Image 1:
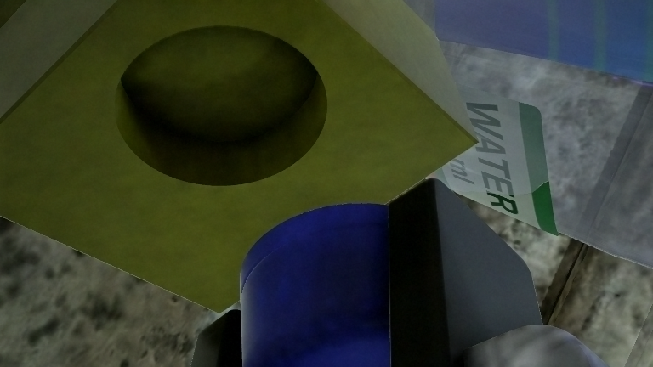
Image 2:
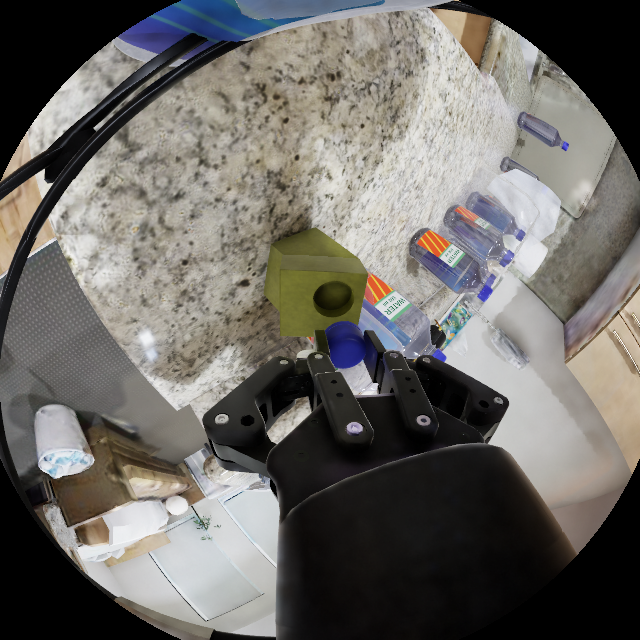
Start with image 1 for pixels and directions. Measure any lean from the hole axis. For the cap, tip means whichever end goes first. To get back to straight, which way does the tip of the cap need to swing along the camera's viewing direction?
Toward the camera
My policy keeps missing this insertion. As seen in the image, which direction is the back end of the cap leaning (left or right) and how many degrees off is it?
Left, 3 degrees
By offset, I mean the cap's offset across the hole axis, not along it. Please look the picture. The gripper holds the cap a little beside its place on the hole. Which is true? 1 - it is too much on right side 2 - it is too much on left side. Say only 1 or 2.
1
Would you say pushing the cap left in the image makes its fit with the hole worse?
No
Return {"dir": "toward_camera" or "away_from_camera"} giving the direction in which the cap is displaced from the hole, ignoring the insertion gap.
{"dir": "away_from_camera"}
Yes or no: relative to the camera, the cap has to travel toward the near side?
Yes
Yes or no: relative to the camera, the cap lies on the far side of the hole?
Yes
